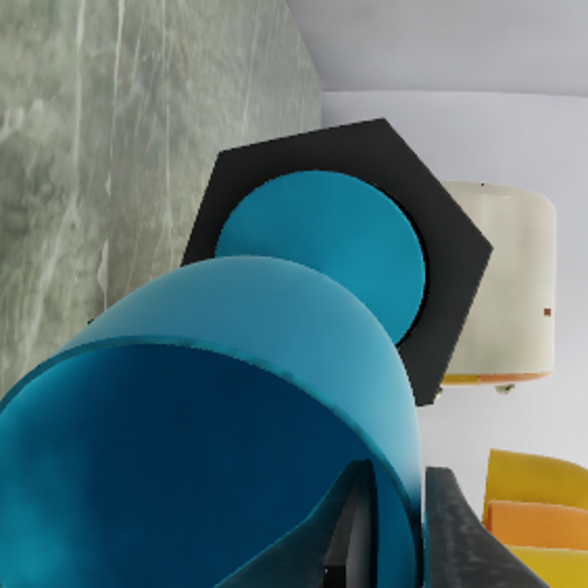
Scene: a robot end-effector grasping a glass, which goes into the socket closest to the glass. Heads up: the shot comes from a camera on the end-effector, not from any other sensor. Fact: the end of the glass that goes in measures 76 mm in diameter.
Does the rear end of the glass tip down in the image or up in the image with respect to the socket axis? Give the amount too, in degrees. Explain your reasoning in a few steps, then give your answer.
Leading end at [318, 274]
50 mm back along its center line: [293, 323]
If it were straight, that would be at [293, 278]
The difference has a component of 44.8 px down in the image
At about 3.34 px/mm, that's 44.8 / 3.34 = 13.4 mm
Its rear end leans asin(13.4 / 50) = 16° that way, so its leading end points up in the image
Answer: 16° down
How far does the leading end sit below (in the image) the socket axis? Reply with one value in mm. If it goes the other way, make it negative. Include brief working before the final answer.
Leading end at [318, 274], socket at [325, 275]
Gap along the axis ≈ 10.3 mm
Pushed straight in, it lands at [322, 273]
Its miss has a component of 1.8 px up in the image
Scale that way ≈ 2.68 px/mm
Offset = 1.8 / 2.68 = 0.7 mm
Answer: -0.7
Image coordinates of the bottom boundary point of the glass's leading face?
[323, 371]
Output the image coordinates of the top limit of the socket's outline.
[324, 171]
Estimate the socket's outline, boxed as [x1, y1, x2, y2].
[223, 171, 429, 378]
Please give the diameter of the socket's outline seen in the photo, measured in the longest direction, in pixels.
207
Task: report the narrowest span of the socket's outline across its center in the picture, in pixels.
205
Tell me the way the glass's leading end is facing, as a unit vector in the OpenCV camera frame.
[0.07, -0.50, 0.86]
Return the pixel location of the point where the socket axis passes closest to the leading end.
[321, 276]
